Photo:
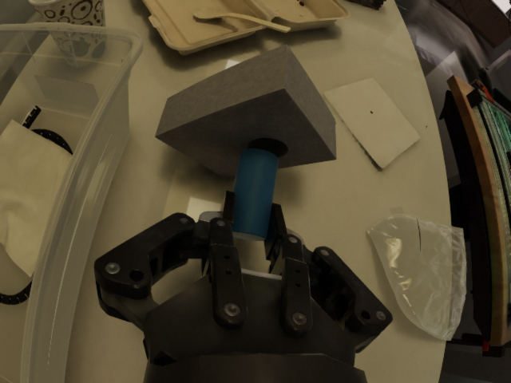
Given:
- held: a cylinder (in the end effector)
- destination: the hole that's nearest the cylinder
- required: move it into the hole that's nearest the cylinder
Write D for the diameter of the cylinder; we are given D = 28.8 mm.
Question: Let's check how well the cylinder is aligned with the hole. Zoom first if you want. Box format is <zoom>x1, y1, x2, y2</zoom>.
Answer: <zoom>180, 100, 330, 250</zoom>
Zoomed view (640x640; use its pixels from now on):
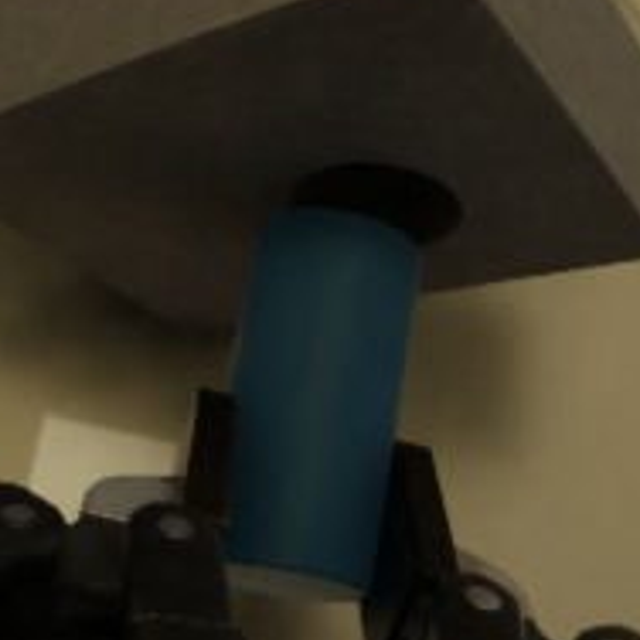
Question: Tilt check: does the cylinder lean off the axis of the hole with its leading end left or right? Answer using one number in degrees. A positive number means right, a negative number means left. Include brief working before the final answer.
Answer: Leading end at [340, 248]
50 mm back along its center line: [291, 528]
If it were straight, that would be at [308, 530]
The difference has a component of 16.9 px left
At about 6.31 px/mm, that's 16.9 / 6.31 = 2.7 mm
Its rear end leans asin(2.7 / 50) = 3° that way, so its leading end points right
Final answer: +3
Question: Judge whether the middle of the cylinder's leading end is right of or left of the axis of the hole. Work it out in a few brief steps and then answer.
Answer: Leading end at [340, 248], hole at [375, 208]
Gap along the axis ≈ 6.5 mm
Pushed straight in, it lands at [343, 215]
Its miss has a component of 31.1 px left
Scale that way ≈ 5.75 px/mm
Offset = 31.1 / 5.75 = 5.4 mm
Final answer: Left
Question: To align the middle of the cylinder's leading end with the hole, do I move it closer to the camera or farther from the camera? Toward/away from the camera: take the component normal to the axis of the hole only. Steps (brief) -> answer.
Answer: Leading end at [340, 248], hole at [375, 208]
Gap along the axis ≈ 6.5 mm
Pushed straight in, it lands at [343, 215]
Its miss has a component of 10.6 px farther from the camera
Scale that way ≈ 2.74 px/mm
Offset = 10.6 / 2.74 = 3.9 mm
Final answer: Closer
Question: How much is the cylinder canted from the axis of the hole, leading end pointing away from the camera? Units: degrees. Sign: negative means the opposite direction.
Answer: 0
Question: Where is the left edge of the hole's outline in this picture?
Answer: [289, 199]
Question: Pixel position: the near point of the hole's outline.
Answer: [381, 163]
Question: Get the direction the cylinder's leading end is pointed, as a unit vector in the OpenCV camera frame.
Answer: [0.16, -0.93, 0.32]
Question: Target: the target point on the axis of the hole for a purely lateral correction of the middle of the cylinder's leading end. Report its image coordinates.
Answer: [372, 241]
